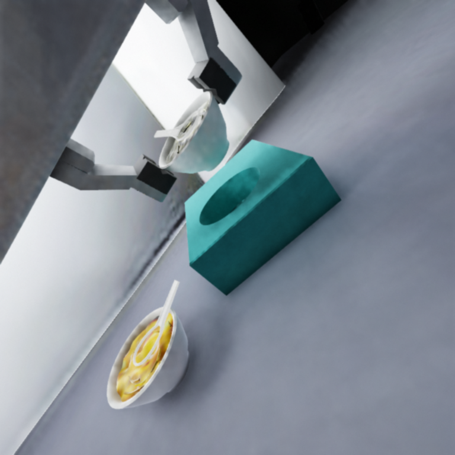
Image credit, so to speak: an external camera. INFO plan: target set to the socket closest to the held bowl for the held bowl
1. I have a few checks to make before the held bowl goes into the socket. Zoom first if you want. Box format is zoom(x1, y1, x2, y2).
zoom(140, 70, 340, 270)
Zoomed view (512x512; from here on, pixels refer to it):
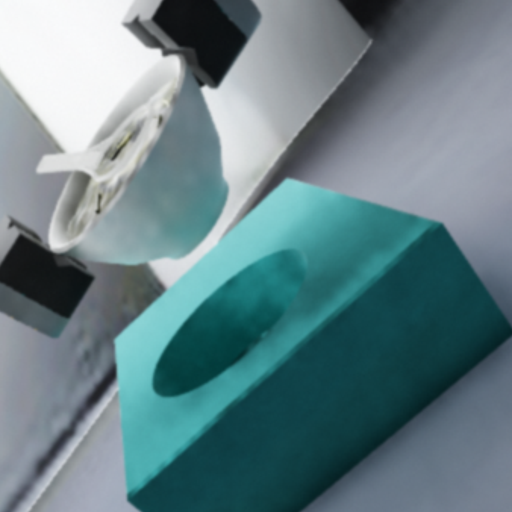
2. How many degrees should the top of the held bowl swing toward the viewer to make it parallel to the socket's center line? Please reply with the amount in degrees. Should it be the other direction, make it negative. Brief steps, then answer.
If it were straight, the held bowl would be seen about 79° from end-on
It's seen about 69° from end-on
Its top leans 79 - 69 = 10° toward the viewer, so its lower end points away from the viewer
=> -10
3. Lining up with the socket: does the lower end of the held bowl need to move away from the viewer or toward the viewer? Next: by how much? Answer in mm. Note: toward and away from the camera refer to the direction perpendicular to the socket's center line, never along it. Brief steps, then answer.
Lower end at [196, 219], socket at [225, 320]
Gap along the axis ≈ 18.0 mm
Pushed straight in, it lands at [251, 281]
Its miss has a component of 10.7 px away from the viewer
Scale that way ≈ 1.5 px/mm
Offset = 10.7 / 1.5 = 7.1 mm
=> 7.1 mm toward
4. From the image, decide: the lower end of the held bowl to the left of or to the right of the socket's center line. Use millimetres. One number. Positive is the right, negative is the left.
9.6
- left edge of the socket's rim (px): [152, 387]
